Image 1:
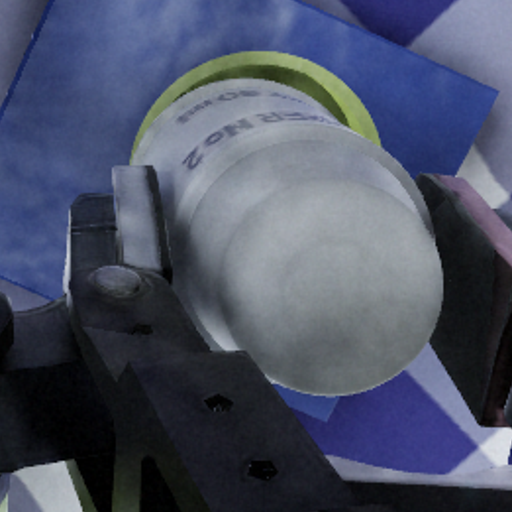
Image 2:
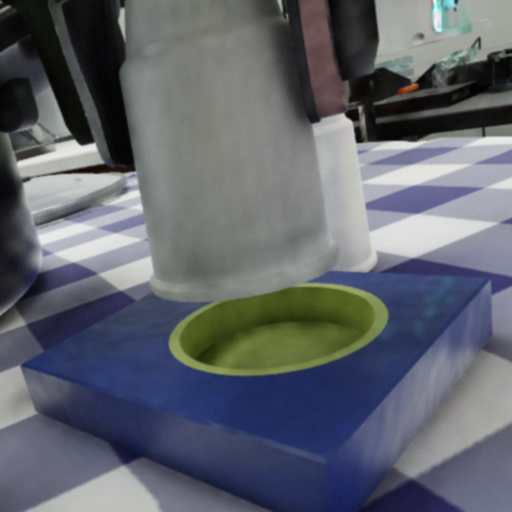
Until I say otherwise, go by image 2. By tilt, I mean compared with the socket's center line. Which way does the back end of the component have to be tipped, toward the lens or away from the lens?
Toward the lens
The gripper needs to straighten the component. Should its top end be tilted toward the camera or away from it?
toward
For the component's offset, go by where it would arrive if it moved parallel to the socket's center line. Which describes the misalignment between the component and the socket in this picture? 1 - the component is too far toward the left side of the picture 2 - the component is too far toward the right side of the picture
1
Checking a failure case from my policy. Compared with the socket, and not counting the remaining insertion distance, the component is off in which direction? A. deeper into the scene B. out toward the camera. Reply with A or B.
A
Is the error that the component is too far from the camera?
Yes
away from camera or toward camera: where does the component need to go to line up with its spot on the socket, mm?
toward camera, 1 mm
